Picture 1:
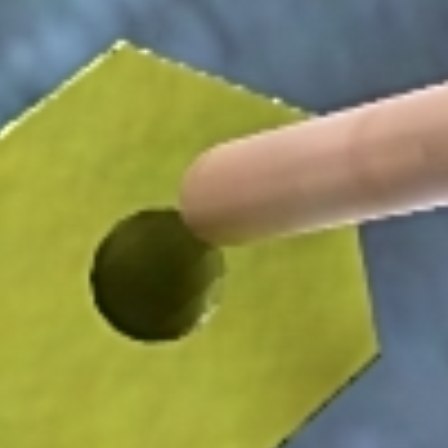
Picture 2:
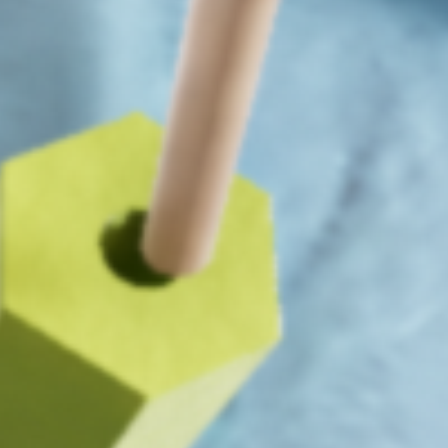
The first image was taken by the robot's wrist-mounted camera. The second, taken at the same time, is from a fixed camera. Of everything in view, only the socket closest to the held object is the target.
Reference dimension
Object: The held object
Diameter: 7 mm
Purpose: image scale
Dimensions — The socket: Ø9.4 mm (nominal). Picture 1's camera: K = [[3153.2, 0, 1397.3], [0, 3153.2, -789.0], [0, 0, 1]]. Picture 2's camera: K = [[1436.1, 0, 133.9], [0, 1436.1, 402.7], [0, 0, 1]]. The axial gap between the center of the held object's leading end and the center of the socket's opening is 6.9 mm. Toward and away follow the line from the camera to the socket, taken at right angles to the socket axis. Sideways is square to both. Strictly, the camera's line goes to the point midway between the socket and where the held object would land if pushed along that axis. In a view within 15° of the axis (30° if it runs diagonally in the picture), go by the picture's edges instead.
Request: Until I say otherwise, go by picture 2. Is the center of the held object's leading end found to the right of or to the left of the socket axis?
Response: Right
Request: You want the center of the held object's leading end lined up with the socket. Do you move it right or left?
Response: Left
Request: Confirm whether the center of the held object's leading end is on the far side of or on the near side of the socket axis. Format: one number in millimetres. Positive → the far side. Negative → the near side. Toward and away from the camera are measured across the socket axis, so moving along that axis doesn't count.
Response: -3.0
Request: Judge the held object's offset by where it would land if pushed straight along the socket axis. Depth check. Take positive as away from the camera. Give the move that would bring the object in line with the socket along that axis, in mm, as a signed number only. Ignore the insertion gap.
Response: +3.0
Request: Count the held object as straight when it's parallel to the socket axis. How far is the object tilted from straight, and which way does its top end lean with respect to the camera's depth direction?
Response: 4 degrees, top end away from the camera
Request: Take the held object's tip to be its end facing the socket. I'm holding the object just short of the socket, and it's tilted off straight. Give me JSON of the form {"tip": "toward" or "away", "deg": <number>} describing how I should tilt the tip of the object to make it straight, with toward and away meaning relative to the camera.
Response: {"tip": "away", "deg": 4}
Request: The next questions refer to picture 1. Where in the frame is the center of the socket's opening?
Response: (159, 274)
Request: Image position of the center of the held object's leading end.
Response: (227, 195)
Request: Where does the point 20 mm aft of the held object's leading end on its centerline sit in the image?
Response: (323, 172)
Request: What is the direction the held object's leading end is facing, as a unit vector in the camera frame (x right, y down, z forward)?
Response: [-0.59, 0.31, 0.75]
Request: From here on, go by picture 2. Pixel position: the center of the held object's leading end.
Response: (175, 252)
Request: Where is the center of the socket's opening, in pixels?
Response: (143, 248)
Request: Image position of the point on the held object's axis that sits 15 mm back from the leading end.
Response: (199, 148)
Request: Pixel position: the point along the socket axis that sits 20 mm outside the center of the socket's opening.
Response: (203, 142)
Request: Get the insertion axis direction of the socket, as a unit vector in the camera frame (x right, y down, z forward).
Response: [-0.27, 0.38, 0.88]
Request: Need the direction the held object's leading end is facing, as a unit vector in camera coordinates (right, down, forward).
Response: [-0.12, 0.53, 0.84]
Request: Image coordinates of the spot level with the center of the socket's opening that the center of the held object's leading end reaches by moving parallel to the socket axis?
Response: (155, 284)
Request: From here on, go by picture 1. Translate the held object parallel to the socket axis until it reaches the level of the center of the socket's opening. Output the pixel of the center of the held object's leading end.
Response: (193, 223)
